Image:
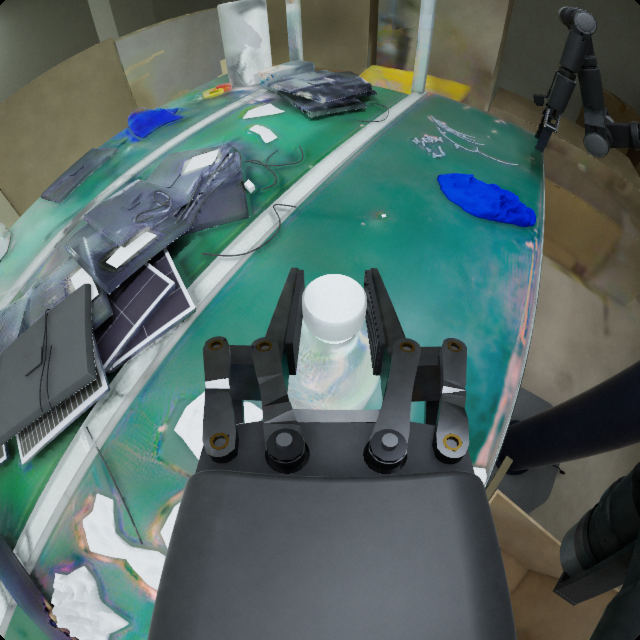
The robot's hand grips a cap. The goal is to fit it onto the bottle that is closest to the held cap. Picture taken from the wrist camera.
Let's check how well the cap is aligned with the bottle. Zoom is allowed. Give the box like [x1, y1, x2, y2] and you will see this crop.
[290, 260, 400, 370]
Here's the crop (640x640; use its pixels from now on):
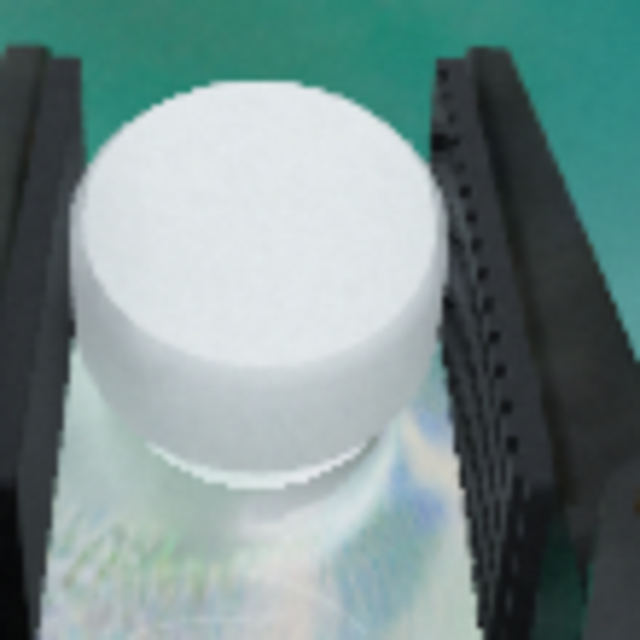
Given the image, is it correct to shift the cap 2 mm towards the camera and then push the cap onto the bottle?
Not yet. That move goes the wrong way. Tilt the cap's rear end 3° towards the camera, pivoting on its leading end. Move the cap 2 mm away from the camera. Then slide it straight on.
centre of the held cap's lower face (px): [256, 317]
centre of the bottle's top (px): [255, 358]
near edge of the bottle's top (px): [250, 489]
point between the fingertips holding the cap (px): [257, 143]
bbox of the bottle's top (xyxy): [113, 238, 397, 488]
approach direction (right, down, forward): [0.02, 0.49, 0.87]
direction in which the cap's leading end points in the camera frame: [0.02, 0.53, 0.85]
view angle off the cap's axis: 33°
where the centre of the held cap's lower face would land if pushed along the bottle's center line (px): [254, 376]
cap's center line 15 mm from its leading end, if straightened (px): [259, 234]
